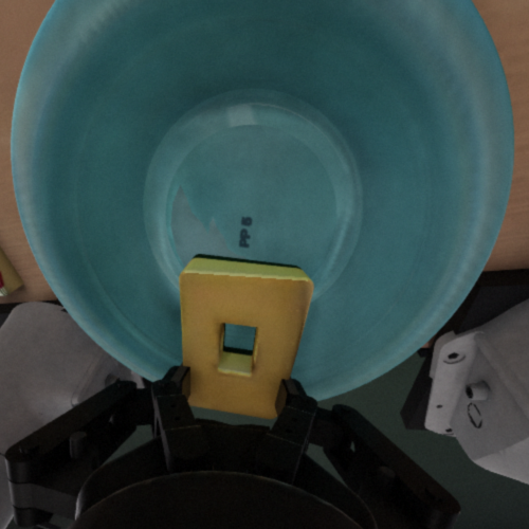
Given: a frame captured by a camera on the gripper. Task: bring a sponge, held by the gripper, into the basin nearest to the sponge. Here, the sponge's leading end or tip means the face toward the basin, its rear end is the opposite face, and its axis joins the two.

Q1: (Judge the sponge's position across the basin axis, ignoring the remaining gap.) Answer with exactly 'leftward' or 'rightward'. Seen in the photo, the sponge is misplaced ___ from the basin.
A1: rightward

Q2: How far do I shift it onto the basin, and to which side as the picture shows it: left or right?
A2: 11.0 mm to the left

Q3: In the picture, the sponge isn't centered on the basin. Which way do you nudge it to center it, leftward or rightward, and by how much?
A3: Leftward, 11.0 mm

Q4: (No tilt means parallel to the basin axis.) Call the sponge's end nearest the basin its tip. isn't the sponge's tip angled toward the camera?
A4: no

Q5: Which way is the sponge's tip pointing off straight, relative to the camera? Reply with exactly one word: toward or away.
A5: away

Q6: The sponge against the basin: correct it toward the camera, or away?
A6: toward the camera
